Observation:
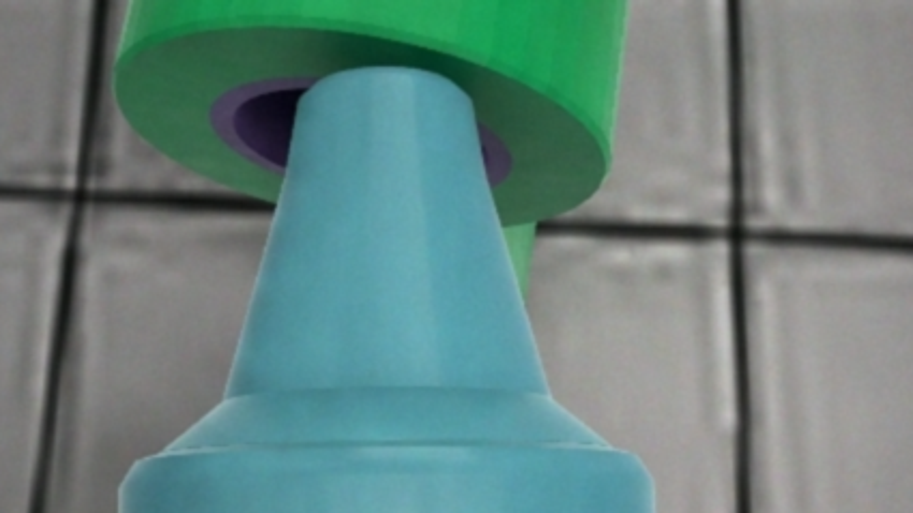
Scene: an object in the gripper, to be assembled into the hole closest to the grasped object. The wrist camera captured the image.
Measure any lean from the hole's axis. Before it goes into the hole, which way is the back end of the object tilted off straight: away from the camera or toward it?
The back end is tilted 4.5° away from the camera.
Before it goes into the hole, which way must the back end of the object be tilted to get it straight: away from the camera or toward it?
The back end must be tilted 4.5° toward the camera.
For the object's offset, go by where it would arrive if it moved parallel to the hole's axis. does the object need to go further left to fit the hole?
yes
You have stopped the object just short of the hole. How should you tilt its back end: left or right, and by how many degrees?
Left, 9.7°
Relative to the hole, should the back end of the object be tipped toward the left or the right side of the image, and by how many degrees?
Toward the left side, 9.7 degrees
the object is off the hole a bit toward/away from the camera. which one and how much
toward, 14 mm
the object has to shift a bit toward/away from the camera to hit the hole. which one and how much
away, 14 mm
